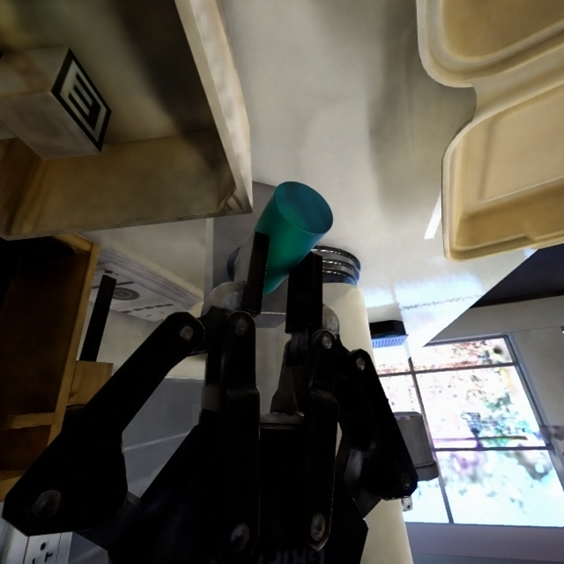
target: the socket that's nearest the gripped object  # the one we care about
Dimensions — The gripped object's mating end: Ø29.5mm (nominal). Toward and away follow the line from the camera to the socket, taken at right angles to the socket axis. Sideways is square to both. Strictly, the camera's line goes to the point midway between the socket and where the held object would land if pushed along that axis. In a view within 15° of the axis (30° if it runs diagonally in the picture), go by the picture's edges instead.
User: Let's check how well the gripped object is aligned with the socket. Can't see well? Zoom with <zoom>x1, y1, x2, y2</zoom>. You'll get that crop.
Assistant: <zoom>150, 180, 340, 370</zoom>
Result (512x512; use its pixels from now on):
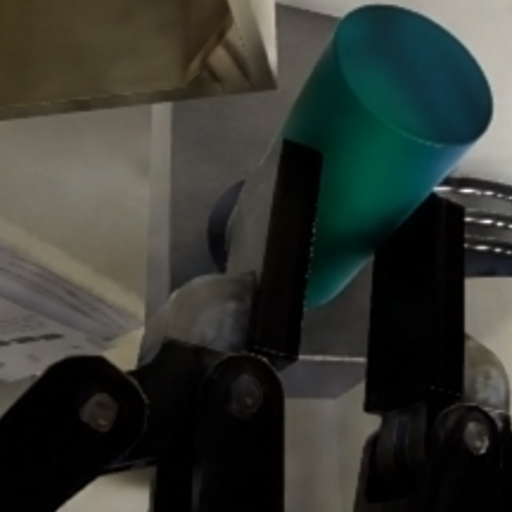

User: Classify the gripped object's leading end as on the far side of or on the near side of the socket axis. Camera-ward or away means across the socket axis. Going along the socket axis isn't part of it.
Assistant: Near side

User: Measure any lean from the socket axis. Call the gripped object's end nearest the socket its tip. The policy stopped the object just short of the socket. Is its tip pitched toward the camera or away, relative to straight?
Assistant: Its tip is pitched toward the camera.

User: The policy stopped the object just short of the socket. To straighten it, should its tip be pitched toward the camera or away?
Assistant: Its tip should be pitched away from the camera.
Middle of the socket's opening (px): (281, 240)
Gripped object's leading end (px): (288, 249)
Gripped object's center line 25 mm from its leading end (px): (333, 187)
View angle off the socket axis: 31 degrees
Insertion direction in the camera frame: [-0.39, 0.39, 0.84]
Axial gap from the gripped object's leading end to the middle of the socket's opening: 7.6 mm
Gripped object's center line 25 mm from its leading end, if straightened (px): (328, 196)
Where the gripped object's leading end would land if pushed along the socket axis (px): (278, 263)
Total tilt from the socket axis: 6 degrees
